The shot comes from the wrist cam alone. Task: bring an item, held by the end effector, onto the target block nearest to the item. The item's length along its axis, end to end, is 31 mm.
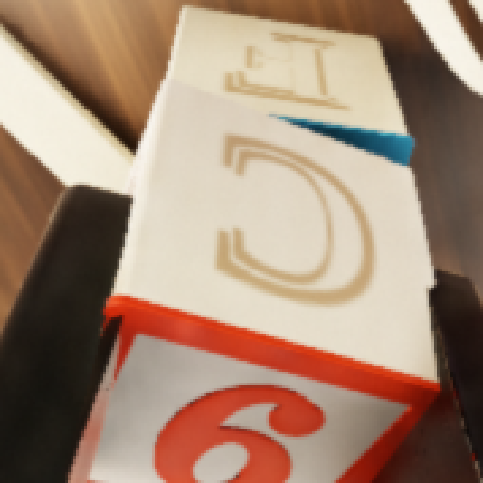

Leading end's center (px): (244, 218)
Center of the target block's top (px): (267, 223)
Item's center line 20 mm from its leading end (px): (231, 352)
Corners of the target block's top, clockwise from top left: (156, 99), (417, 139), (357, 323), (139, 295)
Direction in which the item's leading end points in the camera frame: [0.04, -0.69, 0.73]
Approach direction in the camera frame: [0.00, -0.59, 0.81]
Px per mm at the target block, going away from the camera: 6.8
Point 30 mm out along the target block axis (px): (269, 413)
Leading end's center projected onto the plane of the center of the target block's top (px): (245, 207)
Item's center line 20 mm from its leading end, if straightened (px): (240, 335)

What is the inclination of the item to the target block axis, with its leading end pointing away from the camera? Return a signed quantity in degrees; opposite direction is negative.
-7

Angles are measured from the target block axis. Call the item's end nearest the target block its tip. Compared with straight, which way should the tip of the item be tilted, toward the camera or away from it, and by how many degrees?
Away from the camera, 7°

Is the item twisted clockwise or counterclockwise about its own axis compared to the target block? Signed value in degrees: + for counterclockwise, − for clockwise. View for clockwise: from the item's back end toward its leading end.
-13

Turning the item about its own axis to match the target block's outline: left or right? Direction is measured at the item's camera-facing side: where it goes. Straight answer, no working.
Left

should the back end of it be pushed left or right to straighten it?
right

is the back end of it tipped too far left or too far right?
left

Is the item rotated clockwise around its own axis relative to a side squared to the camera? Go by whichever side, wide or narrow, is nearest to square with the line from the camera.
Yes

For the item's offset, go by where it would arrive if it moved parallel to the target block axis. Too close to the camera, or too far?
Too close.

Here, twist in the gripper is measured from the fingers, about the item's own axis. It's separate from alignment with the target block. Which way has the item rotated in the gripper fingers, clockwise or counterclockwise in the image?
Clockwise

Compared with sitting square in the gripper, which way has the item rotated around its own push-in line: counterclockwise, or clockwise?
It has rotated clockwise, by 6 degrees.
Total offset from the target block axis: 3.6 mm
